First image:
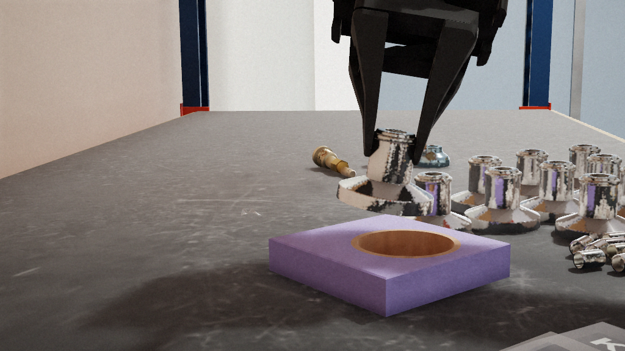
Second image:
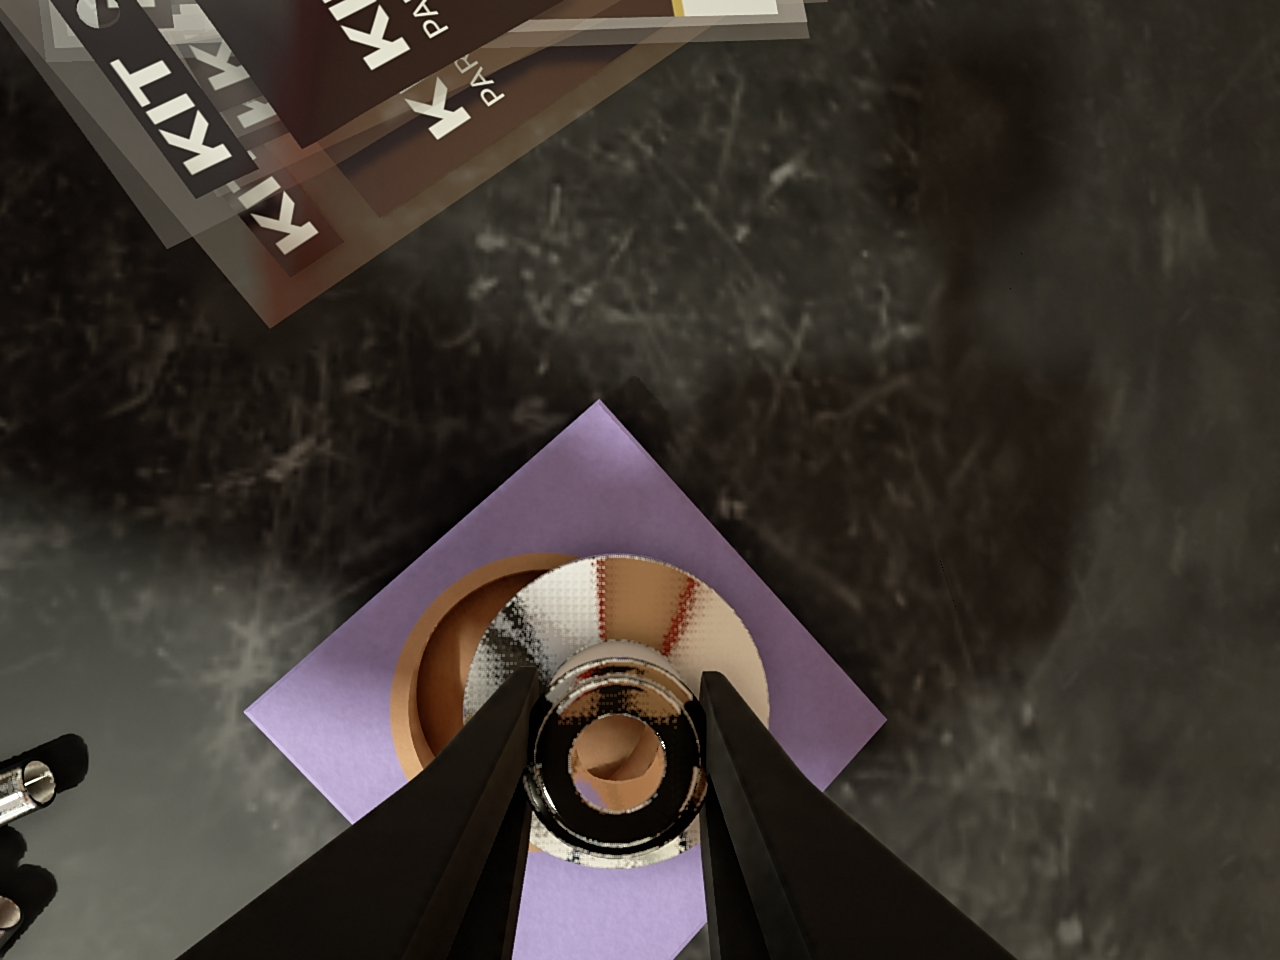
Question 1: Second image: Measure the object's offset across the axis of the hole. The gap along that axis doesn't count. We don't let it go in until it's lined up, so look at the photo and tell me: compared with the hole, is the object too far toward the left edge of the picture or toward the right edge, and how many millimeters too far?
Toward the right edge, 12.8 mm

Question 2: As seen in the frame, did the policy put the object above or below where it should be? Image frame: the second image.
Above

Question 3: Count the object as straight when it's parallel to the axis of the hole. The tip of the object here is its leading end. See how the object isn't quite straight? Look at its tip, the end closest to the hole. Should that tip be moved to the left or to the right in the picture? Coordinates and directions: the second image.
Left

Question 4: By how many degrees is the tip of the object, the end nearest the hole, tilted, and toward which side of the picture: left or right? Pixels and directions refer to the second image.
9° to the right
